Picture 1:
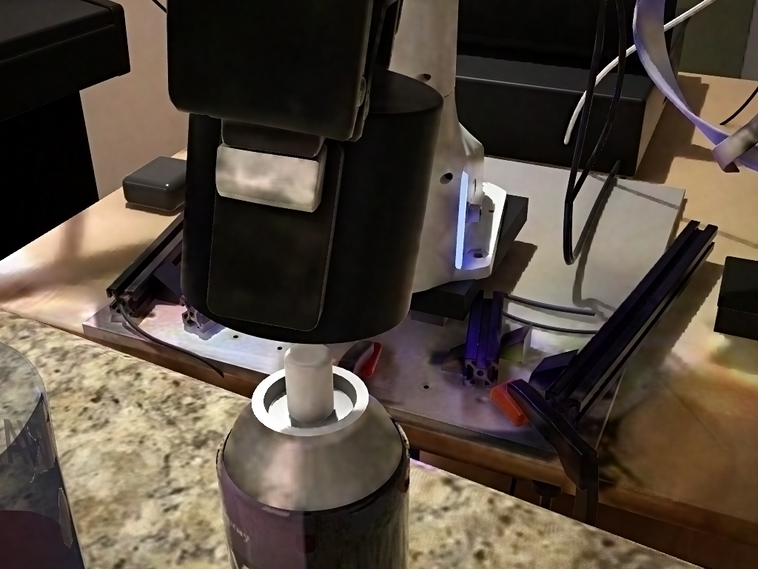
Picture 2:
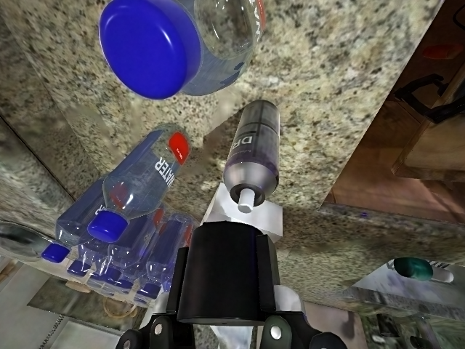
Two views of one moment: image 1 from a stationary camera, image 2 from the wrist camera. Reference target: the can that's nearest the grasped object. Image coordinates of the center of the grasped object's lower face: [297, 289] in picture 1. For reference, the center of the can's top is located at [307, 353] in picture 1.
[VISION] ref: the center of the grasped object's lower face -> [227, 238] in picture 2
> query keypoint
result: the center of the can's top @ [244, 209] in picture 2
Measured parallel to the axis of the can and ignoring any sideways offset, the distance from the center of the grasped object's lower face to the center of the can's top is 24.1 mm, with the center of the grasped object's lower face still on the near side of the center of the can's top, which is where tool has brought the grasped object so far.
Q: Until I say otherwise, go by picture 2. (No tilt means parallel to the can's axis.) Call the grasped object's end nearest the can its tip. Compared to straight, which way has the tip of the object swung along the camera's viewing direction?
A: Toward the camera

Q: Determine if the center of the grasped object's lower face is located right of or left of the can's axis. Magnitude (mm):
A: 8.3 mm left

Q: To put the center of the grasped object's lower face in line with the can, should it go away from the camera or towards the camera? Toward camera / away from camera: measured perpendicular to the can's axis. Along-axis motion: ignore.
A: Towards

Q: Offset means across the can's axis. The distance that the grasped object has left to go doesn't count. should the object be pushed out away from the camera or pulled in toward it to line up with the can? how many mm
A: pulled in toward the camera, 4.6 mm
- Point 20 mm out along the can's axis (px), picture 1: [303, 283]
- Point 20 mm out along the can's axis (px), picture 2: [241, 232]
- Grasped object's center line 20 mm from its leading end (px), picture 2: [226, 268]
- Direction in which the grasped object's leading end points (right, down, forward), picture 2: [0.02, -0.75, 0.67]
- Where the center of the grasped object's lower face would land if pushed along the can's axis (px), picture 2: [234, 210]
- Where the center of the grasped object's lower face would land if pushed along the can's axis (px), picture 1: [302, 375]

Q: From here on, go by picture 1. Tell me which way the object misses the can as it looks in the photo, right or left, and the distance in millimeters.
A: Left, 1.6 millimeters

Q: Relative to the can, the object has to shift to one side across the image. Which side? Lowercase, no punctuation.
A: right
